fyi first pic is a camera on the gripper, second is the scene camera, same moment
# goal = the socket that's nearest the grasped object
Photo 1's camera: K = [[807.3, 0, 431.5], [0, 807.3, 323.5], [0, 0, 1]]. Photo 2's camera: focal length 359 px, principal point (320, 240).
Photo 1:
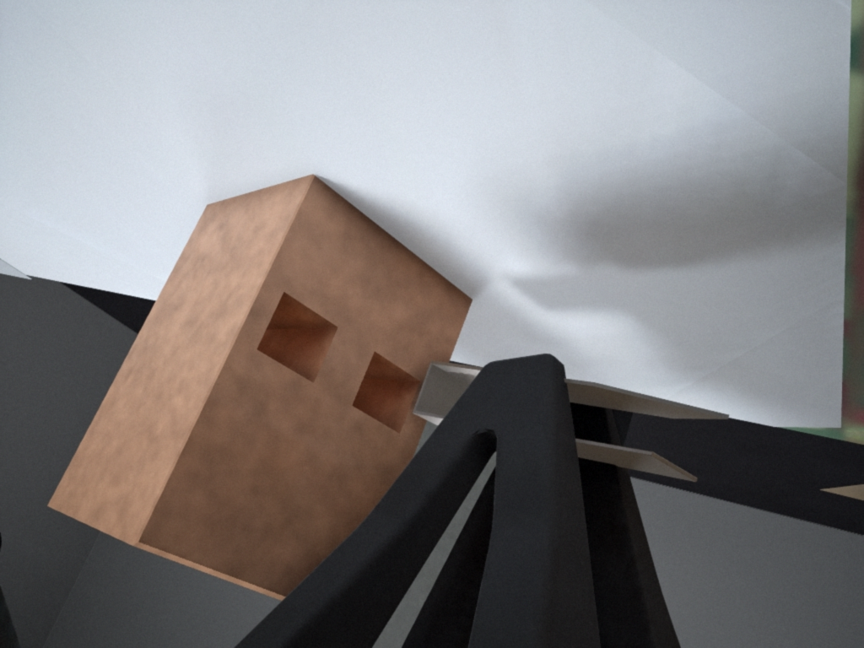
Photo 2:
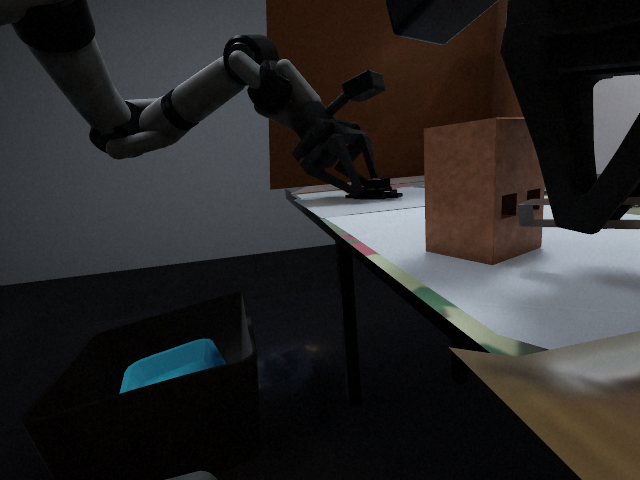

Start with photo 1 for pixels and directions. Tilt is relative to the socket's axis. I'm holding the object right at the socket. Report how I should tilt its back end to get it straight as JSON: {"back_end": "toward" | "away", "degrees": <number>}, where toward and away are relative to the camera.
{"back_end": "away", "degrees": 2}

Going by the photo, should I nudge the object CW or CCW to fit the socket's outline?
Nudge it 5° CW.

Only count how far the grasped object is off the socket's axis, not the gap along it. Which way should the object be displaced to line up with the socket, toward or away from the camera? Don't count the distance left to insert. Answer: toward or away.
toward

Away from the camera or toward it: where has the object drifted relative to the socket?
Away from it

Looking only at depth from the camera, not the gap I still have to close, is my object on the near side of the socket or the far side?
It's on the far side.

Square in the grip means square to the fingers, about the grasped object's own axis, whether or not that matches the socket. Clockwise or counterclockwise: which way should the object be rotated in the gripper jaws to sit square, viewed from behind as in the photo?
Clockwise

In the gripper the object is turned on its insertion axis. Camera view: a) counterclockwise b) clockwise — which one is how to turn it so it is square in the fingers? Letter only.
b

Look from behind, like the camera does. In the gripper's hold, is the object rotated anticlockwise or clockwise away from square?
It's rotated anticlockwise by 7 degrees.

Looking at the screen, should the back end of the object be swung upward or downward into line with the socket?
upward

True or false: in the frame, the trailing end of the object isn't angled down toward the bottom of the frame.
False
